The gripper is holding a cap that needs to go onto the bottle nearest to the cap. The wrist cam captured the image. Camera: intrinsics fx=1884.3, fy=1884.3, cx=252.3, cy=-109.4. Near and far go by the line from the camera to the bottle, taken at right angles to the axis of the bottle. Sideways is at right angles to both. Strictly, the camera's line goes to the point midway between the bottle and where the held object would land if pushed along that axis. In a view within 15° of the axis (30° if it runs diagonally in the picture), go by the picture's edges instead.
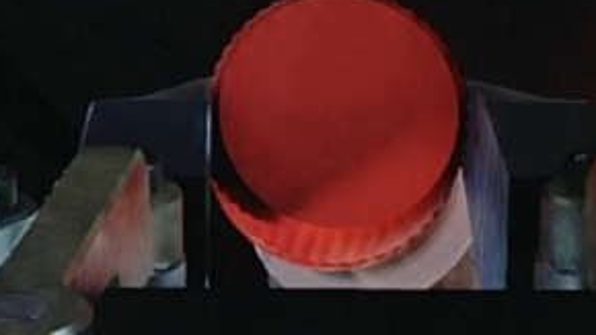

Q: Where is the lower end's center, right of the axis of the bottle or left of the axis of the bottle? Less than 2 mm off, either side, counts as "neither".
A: neither

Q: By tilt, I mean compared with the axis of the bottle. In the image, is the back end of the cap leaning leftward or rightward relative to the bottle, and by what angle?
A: Rightward, 11.1°

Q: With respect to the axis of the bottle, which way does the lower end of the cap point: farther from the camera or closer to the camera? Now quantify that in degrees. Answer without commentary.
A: 25.1° farther

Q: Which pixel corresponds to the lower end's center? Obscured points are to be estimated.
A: (330, 145)

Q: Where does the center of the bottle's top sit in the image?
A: (364, 185)

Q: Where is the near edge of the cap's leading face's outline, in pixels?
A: (403, 249)

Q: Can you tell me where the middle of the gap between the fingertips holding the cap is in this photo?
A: (329, 102)

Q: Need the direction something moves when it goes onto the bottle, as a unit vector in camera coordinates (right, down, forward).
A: [0.39, 0.53, 0.76]

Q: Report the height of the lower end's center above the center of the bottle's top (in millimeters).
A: 12.3

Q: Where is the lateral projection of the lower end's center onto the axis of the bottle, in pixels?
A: (329, 144)

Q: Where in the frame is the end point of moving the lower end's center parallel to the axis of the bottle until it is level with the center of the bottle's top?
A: (365, 186)

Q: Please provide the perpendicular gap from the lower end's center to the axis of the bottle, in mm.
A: 0.3
